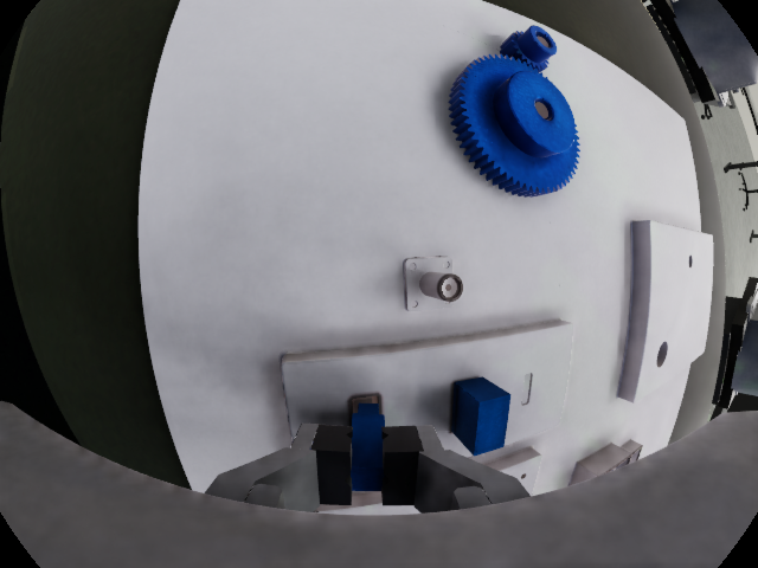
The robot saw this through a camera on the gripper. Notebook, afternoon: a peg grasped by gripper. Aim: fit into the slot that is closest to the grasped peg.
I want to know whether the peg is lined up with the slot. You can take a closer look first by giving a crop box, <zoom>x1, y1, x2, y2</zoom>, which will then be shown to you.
<zoom>310, 370, 460, 520</zoom>
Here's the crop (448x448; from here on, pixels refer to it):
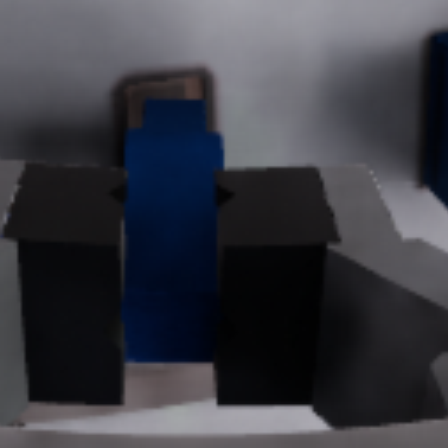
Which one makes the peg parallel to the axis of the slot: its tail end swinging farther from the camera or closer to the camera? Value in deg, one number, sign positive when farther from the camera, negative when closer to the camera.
0
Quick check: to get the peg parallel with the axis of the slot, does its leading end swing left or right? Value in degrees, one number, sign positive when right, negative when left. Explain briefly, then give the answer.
Leading end at (174, 165)
20 mm back along its center line: (174, 284)
If it were straight, that would be at (216, 272)
The difference has a component of 43.7 px left
At about 10.95 px/mm, that's 43.7 / 10.95 = 4.0 mm
Its tail end leans asin(4.0 / 20) = 12° that way, so its leading end points right
Answer: -12
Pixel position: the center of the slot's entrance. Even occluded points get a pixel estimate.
(169, 160)
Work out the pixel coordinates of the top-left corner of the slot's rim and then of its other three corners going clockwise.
(125, 85), (204, 76), (211, 225), (137, 236)
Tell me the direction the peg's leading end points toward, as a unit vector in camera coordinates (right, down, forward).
[-0.03, -0.14, 0.99]
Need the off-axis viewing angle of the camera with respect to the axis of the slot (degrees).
33 deg
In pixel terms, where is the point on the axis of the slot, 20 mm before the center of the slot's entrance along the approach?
(210, 265)
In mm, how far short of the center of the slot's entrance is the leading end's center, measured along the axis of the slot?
1.2 mm
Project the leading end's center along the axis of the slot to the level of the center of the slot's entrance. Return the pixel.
(172, 160)
